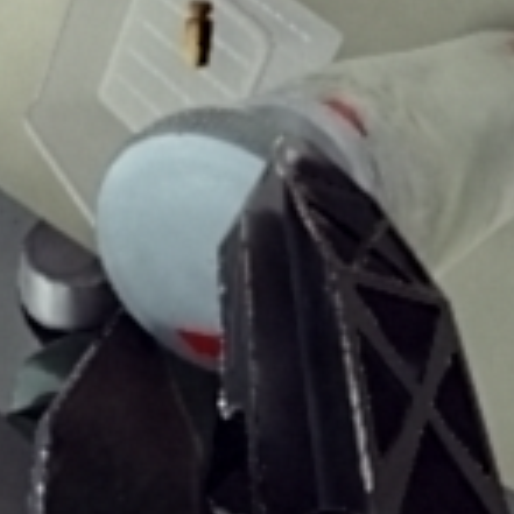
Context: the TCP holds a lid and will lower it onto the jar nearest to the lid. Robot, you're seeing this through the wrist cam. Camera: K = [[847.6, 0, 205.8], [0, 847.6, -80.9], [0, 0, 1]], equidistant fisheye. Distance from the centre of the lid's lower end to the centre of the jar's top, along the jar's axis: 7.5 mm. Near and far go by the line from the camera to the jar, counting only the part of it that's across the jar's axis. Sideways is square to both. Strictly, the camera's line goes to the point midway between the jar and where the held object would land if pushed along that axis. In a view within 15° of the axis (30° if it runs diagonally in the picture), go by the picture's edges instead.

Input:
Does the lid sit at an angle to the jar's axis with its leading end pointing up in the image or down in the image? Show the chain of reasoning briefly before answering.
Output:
Leading end at x=236, y=238
10 mm back along its center line: x=208, y=265
If it were straight, that would be at x=198, y=253
The difference has a component of 14.9 px down in the image
At about 5.87 px/mm, that's 14.9 / 5.87 = 2.5 mm
Its tail end leans asin(2.5 / 10) = 14° that way, so its leading end points up in the image
=> up
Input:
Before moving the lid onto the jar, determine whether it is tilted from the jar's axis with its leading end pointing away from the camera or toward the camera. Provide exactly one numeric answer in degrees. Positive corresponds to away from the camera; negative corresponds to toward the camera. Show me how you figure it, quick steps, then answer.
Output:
Leading end at x=236, y=238
10 mm back along its center line: x=208, y=265
If it were straight, that would be at x=198, y=253
The difference has a component of 3.5 px toward the camera
At about 4.14 px/mm, that's 3.5 / 4.14 = 0.8 mm
Its tail end leans asin(0.8 / 10) = 5° that way, so its leading end points away from the camera
=> 5
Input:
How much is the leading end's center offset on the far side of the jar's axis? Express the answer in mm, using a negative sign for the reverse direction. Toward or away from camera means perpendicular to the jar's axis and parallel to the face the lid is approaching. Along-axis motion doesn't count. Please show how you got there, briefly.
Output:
Leading end at x=236, y=238, jar at x=268, y=219
Gap along the axis ≈ 7.5 mm
Pushed straight on, it lands at x=263, y=228
Its miss has a component of 8.1 px away from the camera
Scale that way ≈ 4.13 px/mm
Offset = 8.1 / 4.13 = 2.0 mm
=> 2.0
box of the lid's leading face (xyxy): [119, 105, 373, 355]
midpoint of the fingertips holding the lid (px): x=215, y=245
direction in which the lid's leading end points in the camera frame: [0.50, -0.15, 0.85]
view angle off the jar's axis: 41°
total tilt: 15°
